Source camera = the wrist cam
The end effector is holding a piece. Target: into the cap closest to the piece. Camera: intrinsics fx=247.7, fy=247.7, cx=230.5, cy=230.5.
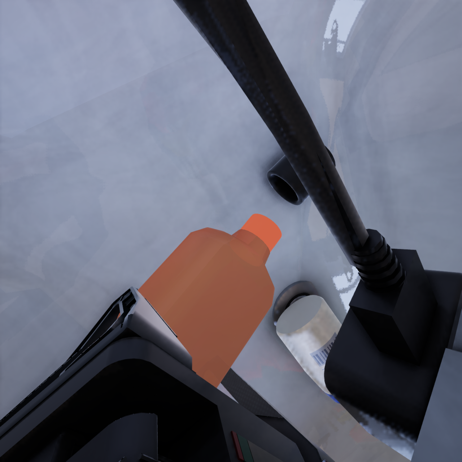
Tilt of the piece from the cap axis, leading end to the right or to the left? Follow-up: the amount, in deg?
left, 6 deg
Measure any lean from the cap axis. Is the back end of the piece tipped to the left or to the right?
right
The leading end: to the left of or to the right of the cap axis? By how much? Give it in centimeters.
right, 0.92 cm
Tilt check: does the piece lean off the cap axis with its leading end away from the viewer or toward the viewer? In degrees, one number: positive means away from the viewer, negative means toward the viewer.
16
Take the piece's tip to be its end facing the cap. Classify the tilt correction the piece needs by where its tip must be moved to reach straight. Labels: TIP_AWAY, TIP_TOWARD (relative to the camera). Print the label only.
TIP_TOWARD
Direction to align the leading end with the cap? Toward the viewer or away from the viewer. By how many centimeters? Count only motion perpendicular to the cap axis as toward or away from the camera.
away, 0.59 cm
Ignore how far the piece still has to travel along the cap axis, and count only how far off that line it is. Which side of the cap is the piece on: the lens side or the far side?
the lens side
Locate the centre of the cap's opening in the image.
(283, 189)
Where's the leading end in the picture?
(266, 226)
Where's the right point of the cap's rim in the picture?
(296, 202)
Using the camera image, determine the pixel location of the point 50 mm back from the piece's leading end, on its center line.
(216, 290)
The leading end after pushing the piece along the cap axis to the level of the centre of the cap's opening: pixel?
(295, 196)
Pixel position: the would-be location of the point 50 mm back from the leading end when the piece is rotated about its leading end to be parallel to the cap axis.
(209, 283)
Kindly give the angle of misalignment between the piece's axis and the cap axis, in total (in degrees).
17 deg
